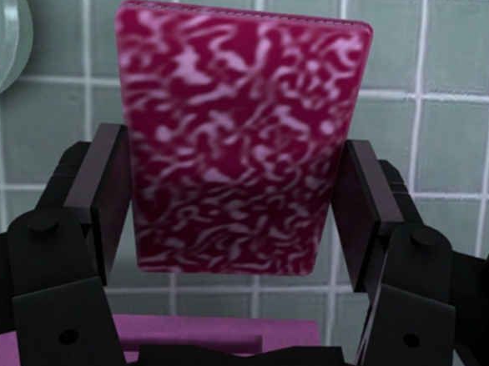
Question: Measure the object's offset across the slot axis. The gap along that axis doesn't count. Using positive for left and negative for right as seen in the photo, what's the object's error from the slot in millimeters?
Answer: -16 mm
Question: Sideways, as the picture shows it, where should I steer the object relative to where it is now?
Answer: Further left
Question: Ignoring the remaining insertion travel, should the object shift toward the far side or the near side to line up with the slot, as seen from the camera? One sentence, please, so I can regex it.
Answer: It should shift toward the near side.
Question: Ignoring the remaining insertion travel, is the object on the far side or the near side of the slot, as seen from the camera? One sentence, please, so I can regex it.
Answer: It is on the far side.
